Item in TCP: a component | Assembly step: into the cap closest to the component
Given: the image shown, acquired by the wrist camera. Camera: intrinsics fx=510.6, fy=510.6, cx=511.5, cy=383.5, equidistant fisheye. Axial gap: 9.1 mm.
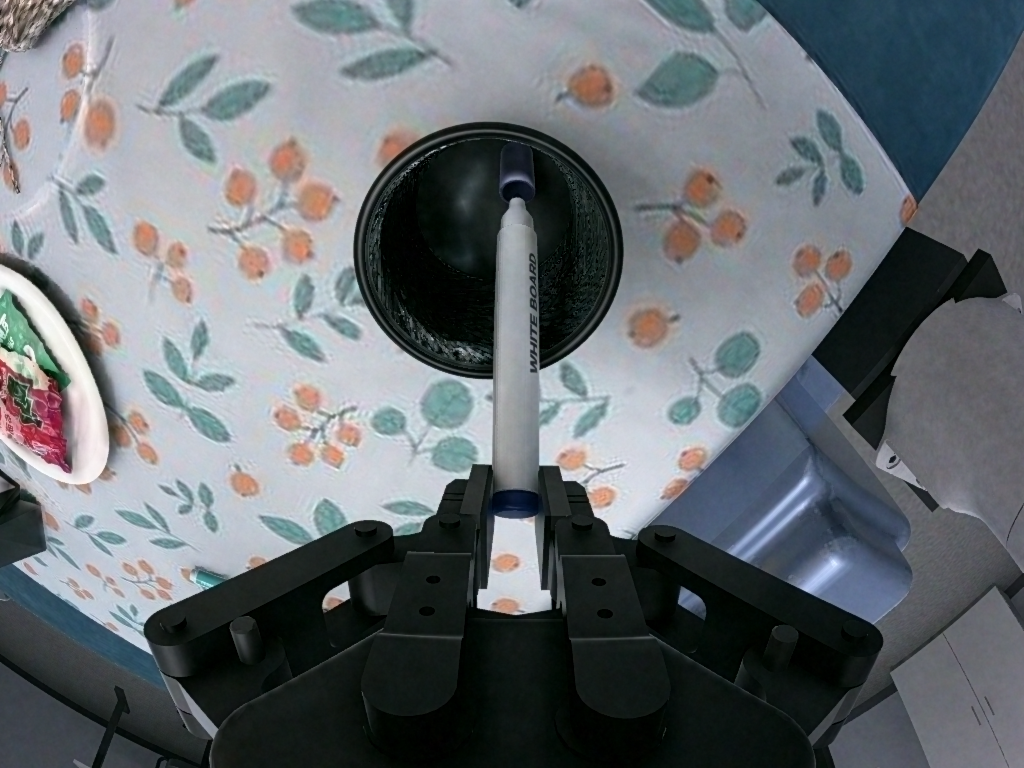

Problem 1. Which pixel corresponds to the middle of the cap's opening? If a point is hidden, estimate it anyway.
(517, 192)
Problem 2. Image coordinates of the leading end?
(517, 193)
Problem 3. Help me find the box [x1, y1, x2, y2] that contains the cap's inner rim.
[502, 181, 532, 203]
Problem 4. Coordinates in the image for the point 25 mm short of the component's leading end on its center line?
(517, 235)
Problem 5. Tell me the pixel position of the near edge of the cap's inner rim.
(517, 181)
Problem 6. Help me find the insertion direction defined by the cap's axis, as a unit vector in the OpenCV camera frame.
[0.00, -0.89, 0.46]
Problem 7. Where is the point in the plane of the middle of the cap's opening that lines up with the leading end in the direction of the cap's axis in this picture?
(516, 180)
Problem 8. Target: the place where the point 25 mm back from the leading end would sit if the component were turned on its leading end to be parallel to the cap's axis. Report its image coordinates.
(517, 235)
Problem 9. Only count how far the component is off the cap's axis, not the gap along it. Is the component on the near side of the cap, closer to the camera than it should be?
Yes
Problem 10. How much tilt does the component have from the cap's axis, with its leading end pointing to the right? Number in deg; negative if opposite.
+0.8
